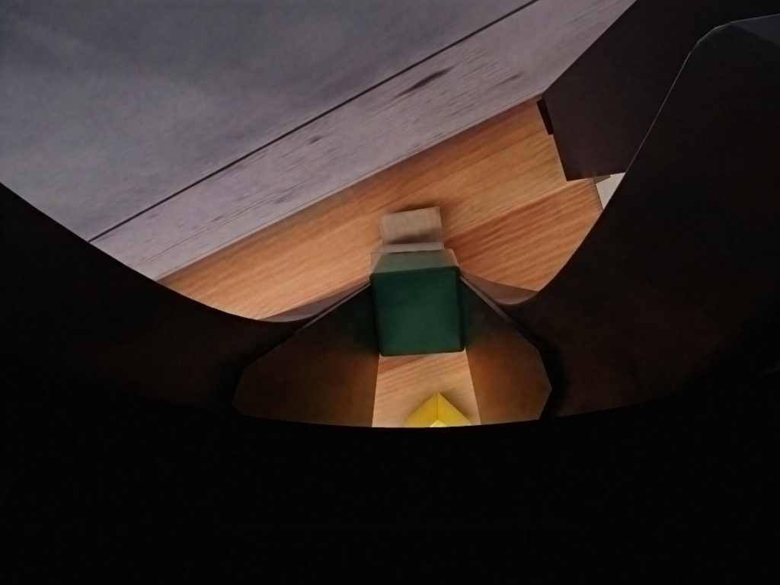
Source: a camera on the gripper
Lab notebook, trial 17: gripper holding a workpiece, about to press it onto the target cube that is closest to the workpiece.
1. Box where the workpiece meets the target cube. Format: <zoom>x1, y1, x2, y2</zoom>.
<zoom>330, 220, 490, 380</zoom>
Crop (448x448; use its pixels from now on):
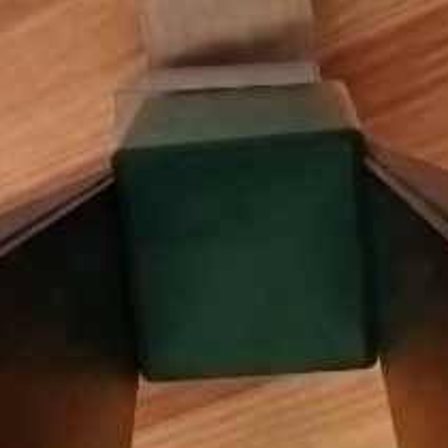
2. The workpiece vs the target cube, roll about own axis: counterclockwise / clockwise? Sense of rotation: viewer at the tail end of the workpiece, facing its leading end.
Counterclockwise
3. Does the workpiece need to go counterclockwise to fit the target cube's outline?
No
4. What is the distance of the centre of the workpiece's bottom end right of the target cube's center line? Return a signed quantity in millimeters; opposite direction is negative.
4.9
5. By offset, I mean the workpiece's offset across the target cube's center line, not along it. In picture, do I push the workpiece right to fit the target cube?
No
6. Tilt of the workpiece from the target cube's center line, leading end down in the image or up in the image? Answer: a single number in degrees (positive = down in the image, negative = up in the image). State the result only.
-5
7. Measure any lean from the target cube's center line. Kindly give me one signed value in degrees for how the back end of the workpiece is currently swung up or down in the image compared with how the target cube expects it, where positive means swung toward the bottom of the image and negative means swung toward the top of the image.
+5°
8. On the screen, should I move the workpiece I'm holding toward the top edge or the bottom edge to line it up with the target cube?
bottom
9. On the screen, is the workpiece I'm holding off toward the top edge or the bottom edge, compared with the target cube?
top
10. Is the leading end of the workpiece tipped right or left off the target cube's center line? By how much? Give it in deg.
Left, 2°
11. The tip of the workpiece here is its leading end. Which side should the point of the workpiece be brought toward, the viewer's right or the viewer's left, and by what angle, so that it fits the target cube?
The viewer's right, 2°
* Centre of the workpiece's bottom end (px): (249, 189)
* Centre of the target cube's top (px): (216, 190)
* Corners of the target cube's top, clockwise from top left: (111, 92), (312, 81), (319, 285), (126, 291)
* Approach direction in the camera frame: [0.11, -0.24, 0.96]
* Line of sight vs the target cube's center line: 14°
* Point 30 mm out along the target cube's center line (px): (198, 248)
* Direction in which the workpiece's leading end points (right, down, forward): [0.08, -0.32, 0.94]
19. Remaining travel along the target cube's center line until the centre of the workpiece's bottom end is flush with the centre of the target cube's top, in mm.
Hard to tell from nearly end-on: probably 1 to 17 mm. A side view would help.
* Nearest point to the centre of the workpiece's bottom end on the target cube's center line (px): (214, 196)
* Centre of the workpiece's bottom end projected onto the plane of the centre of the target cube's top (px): (250, 183)
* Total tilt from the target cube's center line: 5°
